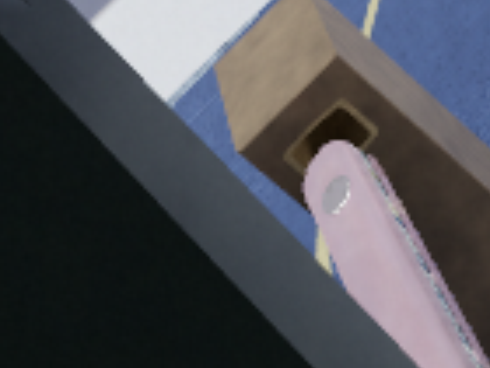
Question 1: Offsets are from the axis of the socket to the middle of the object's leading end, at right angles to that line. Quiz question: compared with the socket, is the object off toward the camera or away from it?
Toward it
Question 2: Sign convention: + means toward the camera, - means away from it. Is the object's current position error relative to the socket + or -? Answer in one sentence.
The error is +.
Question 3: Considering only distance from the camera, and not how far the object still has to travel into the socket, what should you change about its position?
Move it farther from the camera
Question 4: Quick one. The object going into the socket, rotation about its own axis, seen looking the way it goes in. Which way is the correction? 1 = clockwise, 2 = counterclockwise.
1
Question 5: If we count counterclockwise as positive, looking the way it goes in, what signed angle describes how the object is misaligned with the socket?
8°
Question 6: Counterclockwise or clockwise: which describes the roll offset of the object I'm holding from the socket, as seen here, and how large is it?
Counterclockwise, 8°.
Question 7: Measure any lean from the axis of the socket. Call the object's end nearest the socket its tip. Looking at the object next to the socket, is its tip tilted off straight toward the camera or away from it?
Its tip is tilted off toward the camera.
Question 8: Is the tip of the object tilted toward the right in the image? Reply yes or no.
no
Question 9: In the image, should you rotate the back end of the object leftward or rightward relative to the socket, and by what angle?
Leftward, 4°
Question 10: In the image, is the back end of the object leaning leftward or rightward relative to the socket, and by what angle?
Rightward, 4°
